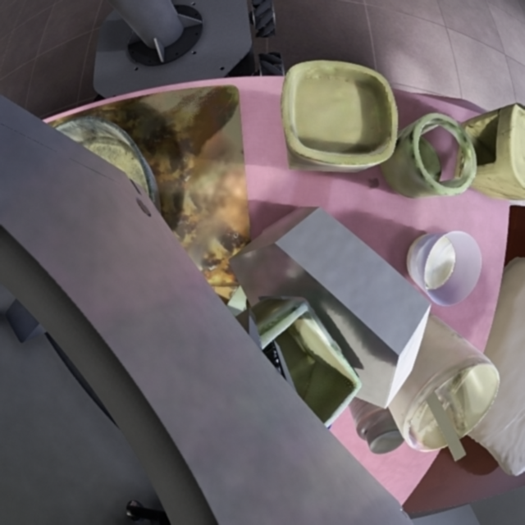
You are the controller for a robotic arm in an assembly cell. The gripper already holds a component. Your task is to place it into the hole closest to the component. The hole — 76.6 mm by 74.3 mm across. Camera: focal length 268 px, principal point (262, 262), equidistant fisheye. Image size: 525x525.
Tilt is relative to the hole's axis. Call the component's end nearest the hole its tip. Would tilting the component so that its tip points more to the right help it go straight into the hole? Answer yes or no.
no
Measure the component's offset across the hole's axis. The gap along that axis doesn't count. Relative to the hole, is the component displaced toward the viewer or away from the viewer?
Toward the viewer
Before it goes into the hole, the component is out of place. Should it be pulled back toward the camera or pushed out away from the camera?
Pushed out
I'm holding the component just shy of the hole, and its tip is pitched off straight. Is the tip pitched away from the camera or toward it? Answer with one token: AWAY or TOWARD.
TOWARD
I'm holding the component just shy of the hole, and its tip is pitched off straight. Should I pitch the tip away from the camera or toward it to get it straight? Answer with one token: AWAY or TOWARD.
AWAY
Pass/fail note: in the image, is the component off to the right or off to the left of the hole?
Off to the right
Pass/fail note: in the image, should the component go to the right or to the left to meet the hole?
To the left
